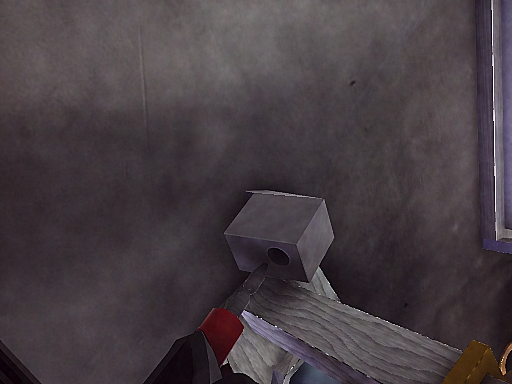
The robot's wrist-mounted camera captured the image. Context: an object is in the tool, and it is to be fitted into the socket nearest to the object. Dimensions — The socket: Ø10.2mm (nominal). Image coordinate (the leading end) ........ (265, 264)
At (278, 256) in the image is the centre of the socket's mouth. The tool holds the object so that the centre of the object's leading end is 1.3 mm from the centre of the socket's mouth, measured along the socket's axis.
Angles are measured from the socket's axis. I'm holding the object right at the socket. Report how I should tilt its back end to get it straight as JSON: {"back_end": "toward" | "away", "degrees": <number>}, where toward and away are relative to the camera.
{"back_end": "away", "degrees": 1.9}
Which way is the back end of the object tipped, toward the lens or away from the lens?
Toward the lens
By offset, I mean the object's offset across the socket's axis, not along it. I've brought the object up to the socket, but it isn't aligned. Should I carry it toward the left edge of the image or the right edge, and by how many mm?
The right edge, 3 mm
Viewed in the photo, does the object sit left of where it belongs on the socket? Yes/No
Yes
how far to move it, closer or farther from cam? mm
closer, 8 mm
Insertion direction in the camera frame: [0.46, -0.61, 0.64]
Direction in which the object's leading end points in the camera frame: [0.47, -0.58, 0.67]
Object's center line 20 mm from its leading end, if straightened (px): (243, 299)
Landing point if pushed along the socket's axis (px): (267, 262)
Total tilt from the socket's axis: 2.2°
